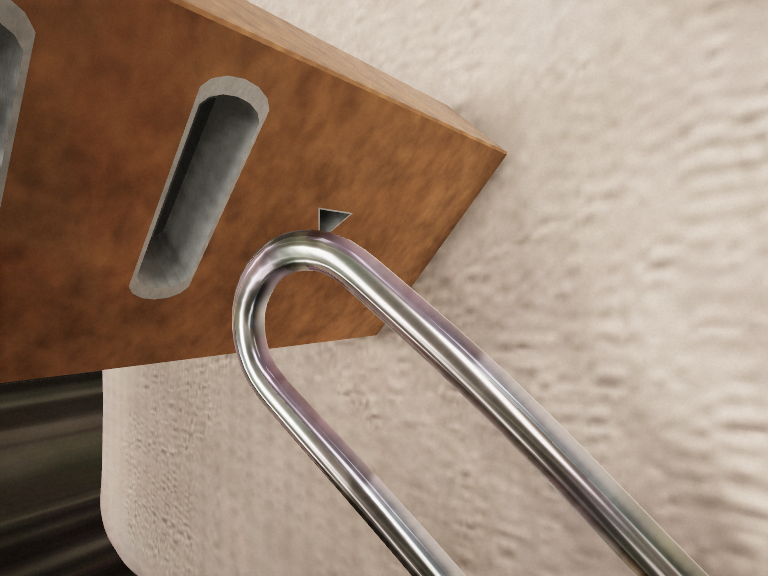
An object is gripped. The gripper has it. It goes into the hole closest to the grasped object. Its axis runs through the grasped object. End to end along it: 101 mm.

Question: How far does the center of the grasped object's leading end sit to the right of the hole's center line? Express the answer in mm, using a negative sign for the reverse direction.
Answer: 1.3
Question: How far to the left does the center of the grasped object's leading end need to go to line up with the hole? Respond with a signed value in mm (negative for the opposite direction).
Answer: 1.3
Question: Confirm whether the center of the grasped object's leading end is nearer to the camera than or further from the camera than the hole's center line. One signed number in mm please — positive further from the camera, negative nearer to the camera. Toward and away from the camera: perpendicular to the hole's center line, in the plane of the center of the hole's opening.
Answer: 4.0
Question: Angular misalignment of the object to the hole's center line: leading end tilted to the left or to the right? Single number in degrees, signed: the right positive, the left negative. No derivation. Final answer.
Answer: -9.1
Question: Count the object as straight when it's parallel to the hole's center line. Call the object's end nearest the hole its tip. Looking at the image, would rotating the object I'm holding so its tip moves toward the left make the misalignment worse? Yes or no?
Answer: Yes
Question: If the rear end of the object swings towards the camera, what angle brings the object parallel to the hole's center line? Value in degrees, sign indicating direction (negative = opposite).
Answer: 11.6
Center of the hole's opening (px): (195, 203)
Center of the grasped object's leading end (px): (246, 267)
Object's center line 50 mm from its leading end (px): (499, 540)
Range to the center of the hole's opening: 7.9 cm
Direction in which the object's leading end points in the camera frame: [-0.69, -0.67, 0.26]
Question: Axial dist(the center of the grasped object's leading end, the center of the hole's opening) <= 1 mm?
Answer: No
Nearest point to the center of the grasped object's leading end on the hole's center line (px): (228, 256)
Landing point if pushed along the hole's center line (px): (213, 215)
